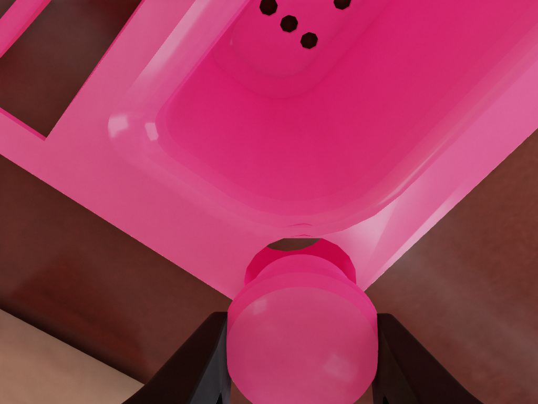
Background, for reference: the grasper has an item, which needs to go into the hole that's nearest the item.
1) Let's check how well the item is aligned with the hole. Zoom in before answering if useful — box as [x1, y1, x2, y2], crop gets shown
[170, 154, 420, 404]
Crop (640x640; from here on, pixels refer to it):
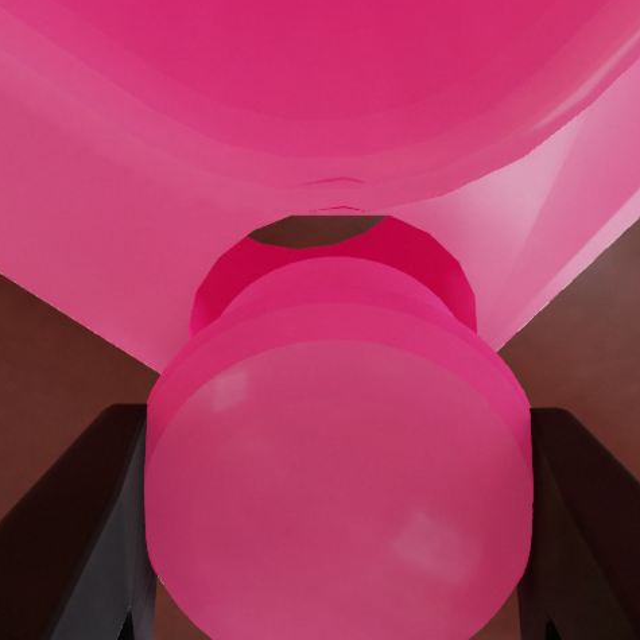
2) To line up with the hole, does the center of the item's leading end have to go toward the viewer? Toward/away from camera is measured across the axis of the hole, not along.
yes
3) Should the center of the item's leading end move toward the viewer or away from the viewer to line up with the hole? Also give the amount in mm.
1.7 mm toward
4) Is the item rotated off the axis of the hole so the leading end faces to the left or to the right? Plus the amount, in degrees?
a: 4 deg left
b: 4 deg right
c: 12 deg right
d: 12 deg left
b
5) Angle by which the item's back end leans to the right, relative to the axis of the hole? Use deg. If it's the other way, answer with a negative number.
-4
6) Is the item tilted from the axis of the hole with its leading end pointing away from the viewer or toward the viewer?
away
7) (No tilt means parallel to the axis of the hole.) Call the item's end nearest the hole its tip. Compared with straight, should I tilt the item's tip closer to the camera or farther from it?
Closer to the camera.
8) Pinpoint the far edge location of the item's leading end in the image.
(354, 500)
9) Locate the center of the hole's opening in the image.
(333, 328)
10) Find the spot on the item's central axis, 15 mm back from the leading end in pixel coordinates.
(337, 478)
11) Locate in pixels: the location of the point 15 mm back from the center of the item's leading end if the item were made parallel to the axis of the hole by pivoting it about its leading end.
(357, 507)
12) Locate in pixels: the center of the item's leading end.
(337, 381)
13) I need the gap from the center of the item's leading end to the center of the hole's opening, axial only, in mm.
5.0
